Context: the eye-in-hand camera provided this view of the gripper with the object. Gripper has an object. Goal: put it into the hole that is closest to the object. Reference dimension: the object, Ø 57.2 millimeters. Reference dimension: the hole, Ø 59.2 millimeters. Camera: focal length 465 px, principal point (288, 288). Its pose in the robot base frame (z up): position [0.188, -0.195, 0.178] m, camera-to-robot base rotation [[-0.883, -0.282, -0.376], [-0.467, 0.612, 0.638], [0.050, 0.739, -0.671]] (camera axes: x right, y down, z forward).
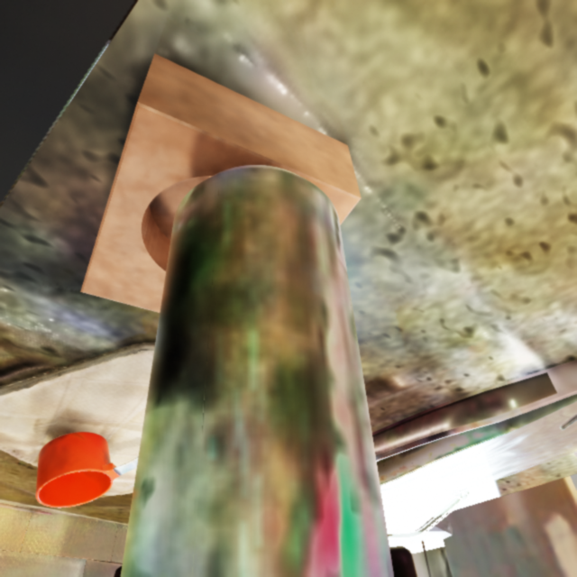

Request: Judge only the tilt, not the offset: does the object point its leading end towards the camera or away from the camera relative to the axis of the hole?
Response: Towards
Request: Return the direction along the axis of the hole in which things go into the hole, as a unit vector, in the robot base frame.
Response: [0.00, 0.00, -1.00]
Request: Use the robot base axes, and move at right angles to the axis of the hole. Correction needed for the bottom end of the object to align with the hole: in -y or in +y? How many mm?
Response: 23.0 mm +y
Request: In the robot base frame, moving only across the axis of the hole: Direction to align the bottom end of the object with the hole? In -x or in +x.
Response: +x
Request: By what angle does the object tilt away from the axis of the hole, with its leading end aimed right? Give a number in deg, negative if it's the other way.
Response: 0
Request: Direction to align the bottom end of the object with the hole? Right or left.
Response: Left
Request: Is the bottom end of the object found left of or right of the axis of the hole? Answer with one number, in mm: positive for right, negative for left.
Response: 14.4
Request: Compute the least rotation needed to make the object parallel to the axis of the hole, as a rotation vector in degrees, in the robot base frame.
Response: [5, 2, 0]
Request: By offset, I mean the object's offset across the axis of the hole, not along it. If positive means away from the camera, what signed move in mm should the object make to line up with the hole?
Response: +19.0 mm
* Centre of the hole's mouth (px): (218, 239)
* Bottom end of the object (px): (257, 220)
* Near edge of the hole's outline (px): (218, 176)
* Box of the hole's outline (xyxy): [141, 176, 292, 288]
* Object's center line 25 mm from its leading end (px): (257, 274)
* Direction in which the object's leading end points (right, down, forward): [-0.04, -0.80, 0.60]
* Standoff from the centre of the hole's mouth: 10.1 mm
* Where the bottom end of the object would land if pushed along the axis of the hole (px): (257, 202)
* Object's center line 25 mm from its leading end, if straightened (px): (258, 270)
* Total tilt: 5°
